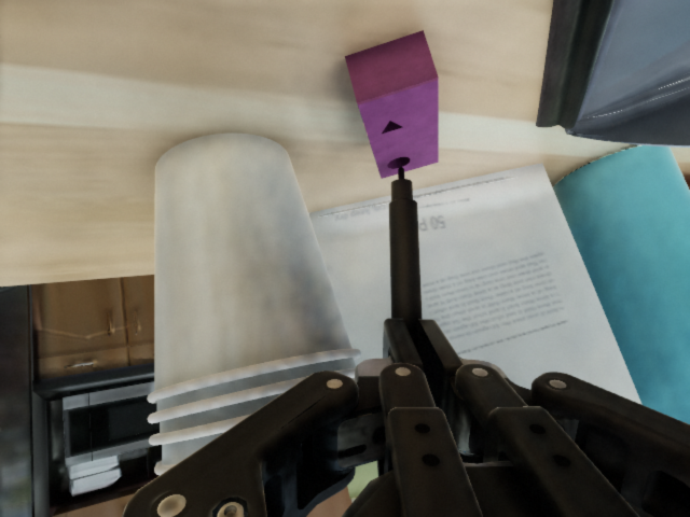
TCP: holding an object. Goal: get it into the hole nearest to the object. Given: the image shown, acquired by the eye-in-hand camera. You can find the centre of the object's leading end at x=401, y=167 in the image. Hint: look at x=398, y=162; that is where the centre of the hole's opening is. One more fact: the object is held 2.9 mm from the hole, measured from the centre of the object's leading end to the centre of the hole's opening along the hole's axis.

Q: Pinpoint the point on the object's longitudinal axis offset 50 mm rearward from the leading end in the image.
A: x=405, y=290
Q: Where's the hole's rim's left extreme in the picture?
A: x=387, y=166
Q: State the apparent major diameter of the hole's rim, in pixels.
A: 24 px
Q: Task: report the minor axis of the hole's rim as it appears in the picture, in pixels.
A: 10 px
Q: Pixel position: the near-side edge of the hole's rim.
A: x=397, y=158
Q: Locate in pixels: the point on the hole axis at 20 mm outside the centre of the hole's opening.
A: x=411, y=207
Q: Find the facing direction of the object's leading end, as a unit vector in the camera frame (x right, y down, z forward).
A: [0.00, -0.97, 0.25]
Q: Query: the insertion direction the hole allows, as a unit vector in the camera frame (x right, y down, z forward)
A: [-0.22, -0.94, 0.26]
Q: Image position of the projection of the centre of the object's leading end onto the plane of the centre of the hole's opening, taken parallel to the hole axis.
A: x=399, y=160
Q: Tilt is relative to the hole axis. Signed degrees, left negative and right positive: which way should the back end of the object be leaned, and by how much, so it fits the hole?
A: +12°
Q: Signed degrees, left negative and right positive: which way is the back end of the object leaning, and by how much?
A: -12°
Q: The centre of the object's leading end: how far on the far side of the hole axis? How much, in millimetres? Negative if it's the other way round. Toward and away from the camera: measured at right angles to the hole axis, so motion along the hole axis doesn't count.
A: -2.0
